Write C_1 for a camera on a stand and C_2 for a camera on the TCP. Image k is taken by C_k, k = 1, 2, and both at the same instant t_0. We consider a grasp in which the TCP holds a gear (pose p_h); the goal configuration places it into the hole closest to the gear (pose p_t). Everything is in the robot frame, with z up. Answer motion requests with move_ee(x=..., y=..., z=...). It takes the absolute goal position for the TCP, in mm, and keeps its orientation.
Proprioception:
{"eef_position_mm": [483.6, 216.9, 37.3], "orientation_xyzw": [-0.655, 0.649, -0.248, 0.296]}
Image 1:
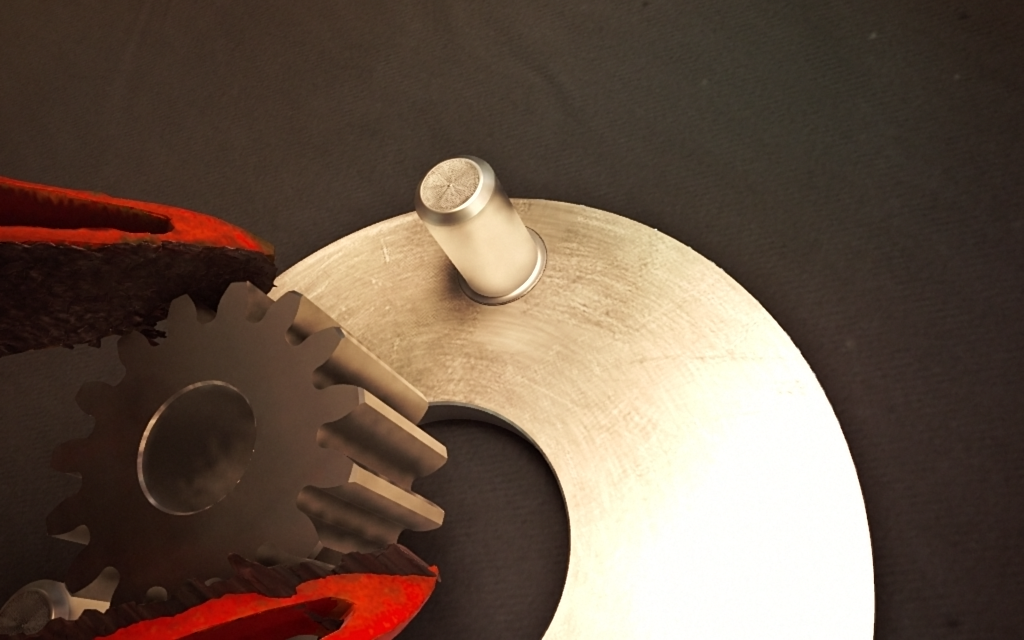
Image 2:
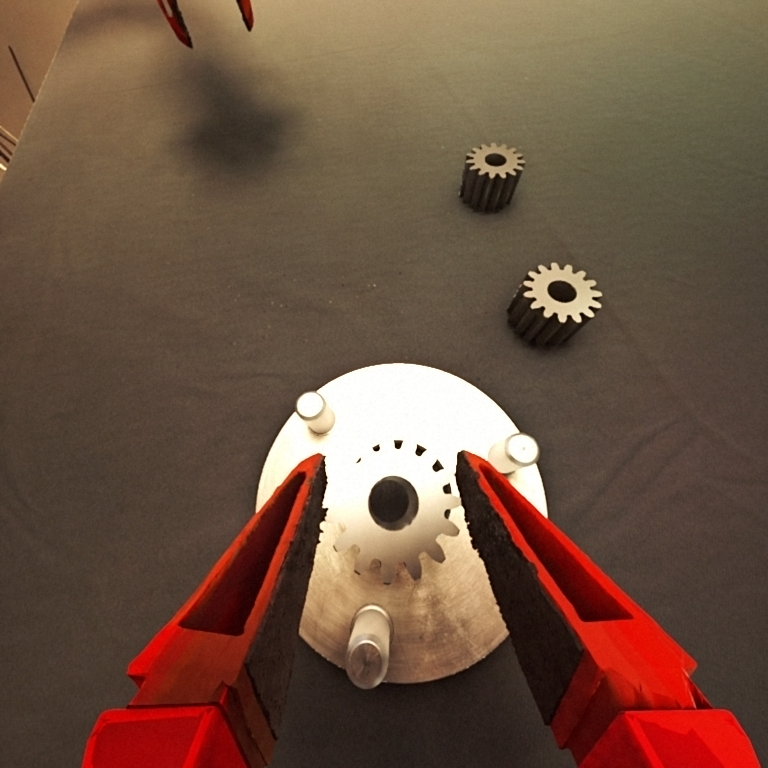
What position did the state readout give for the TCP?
[483.6, 216.9, 37.3]
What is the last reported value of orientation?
[-0.655, 0.649, -0.248, 0.296]
